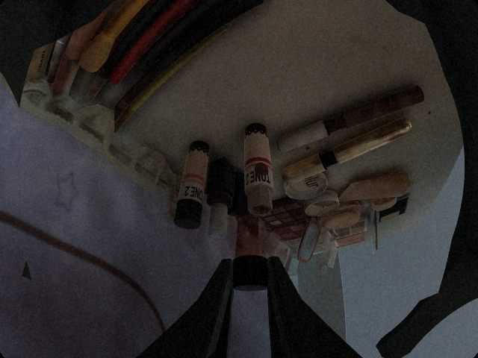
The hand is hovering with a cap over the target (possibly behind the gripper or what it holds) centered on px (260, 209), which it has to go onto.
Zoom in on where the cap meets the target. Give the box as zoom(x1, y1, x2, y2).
zoom(180, 180, 320, 320)
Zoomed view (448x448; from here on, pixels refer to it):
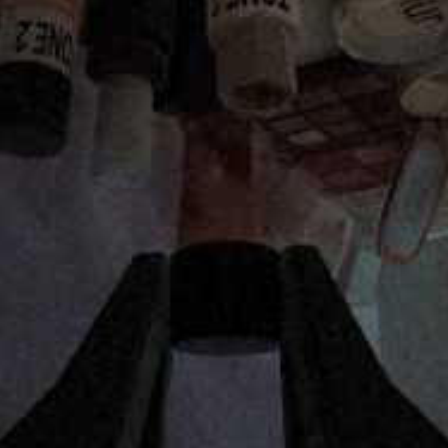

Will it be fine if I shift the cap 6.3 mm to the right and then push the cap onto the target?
No. Swing the cap's back end 6° further from the camera, pivoting on its leading end. Then make that move, and push it straight on.
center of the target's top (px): (257, 96)
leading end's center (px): (225, 257)
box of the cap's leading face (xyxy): [168, 238, 283, 273]
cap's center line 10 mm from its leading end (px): (226, 312)
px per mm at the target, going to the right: 5.2
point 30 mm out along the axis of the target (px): (262, 249)
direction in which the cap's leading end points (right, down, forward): [0.01, -0.75, 0.66]
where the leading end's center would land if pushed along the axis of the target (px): (224, 98)
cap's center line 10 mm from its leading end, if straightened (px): (225, 313)
